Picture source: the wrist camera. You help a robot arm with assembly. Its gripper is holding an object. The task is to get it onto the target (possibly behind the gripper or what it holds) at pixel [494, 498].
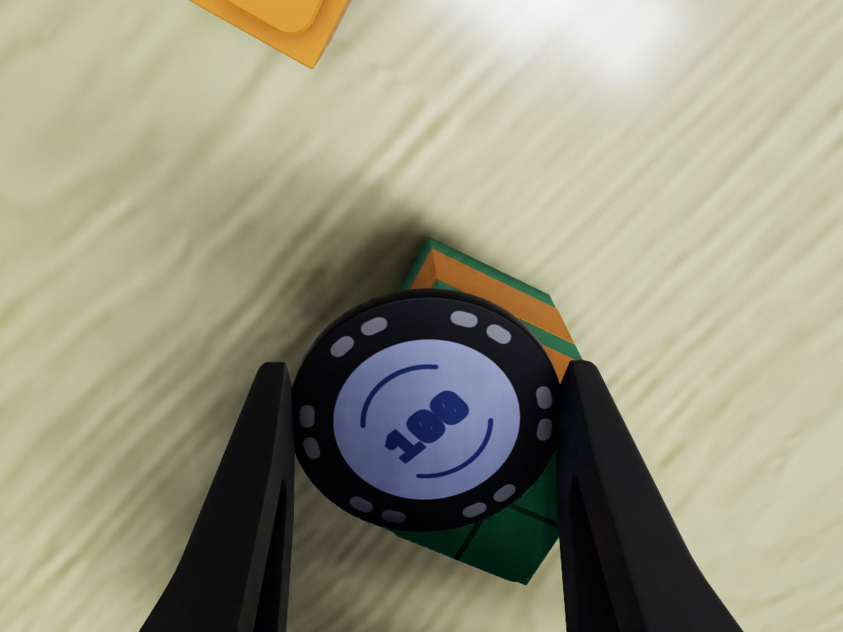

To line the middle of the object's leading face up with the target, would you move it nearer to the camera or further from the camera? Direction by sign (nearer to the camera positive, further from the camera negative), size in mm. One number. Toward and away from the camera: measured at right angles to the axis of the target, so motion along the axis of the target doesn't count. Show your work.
Leading end at (425, 411), target at (494, 498)
Gap along the axis ≈ 1.4 mm
Pushed straight on, it lands at (425, 406)
Its miss has a component of 101.2 px nearer to the camera
Scale that way ≈ 5.64 px/mm
Offset = 101.2 / 5.64 = 17.9 mm
=> -17.9

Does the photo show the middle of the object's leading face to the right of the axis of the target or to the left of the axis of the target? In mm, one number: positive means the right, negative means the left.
-8.3

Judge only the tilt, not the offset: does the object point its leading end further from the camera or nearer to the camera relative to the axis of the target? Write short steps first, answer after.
If it were straight, the object would be seen about 28° from end-on
It's seen about 31° from end-on
Its rear end leans 31 - 28 = 3° further from the camera, so its leading end points nearer to the camera
=> Nearer

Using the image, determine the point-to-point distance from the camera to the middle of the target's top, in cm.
14.1 cm

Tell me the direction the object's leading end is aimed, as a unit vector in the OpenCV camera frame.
[-0.04, -0.42, 0.91]

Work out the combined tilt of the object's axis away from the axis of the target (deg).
3°

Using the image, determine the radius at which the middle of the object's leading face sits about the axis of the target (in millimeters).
19.8 mm
